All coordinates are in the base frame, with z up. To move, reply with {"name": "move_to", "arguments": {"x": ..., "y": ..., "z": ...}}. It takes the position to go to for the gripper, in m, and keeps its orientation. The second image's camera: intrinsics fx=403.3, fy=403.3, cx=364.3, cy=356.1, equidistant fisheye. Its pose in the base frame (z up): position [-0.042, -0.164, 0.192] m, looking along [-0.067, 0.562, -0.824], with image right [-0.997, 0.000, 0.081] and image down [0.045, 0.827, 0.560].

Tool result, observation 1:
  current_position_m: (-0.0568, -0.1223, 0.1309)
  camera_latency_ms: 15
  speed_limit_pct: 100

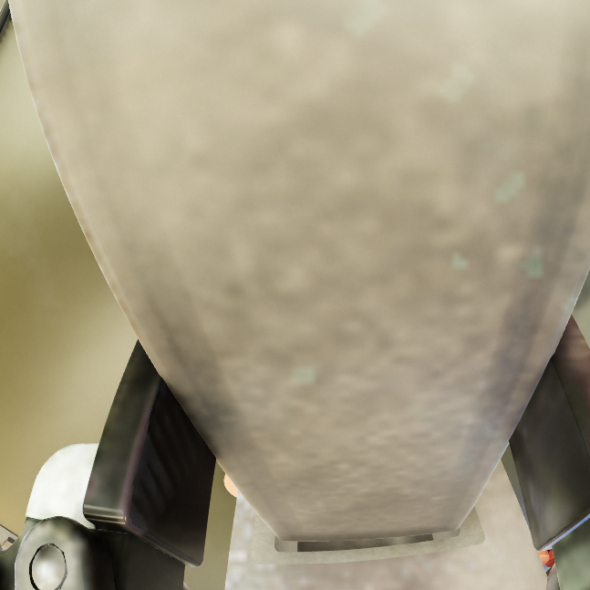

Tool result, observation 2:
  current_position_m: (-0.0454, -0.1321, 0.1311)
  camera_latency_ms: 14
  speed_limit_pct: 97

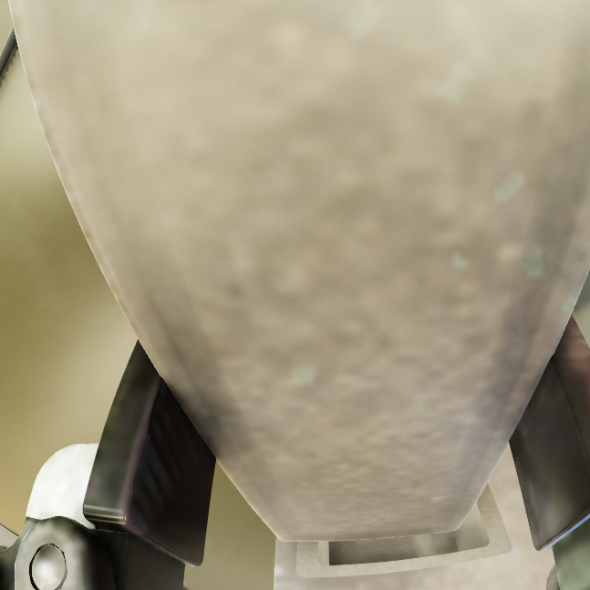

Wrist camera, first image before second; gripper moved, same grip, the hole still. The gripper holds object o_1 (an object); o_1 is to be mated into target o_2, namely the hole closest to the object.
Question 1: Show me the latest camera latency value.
14 ms
